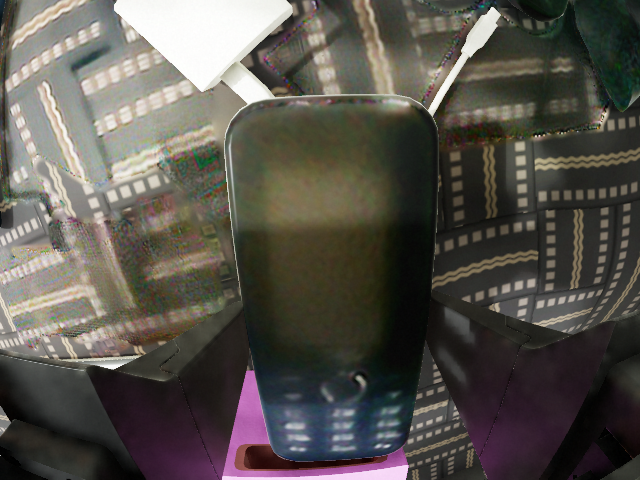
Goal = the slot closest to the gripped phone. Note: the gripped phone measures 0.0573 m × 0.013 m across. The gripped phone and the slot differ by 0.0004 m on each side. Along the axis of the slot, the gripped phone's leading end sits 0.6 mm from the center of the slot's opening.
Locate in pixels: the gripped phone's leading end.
[339, 451]

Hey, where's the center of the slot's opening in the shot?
[310, 455]

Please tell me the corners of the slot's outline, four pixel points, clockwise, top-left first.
[246, 445], [374, 437], [379, 461], [242, 468]

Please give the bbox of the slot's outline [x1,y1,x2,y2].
[242, 437, 379, 468]

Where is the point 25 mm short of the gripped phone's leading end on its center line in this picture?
[339, 415]

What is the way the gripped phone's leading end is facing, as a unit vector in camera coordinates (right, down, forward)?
[0.04, 0.95, 0.31]

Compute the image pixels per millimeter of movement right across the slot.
2.3

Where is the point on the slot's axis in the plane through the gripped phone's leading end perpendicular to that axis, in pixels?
[310, 454]

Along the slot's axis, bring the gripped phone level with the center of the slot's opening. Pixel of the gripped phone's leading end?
[339, 452]

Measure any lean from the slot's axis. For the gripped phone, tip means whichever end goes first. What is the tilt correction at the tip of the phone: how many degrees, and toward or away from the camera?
2° toward the camera

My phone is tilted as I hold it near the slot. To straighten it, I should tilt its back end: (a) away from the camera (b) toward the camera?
a

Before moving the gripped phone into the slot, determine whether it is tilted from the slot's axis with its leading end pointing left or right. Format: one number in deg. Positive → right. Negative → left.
-1

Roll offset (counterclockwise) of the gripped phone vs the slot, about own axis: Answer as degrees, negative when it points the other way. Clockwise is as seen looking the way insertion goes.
-1

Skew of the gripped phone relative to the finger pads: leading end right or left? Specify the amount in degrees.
0 deg

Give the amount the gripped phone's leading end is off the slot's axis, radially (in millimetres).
13
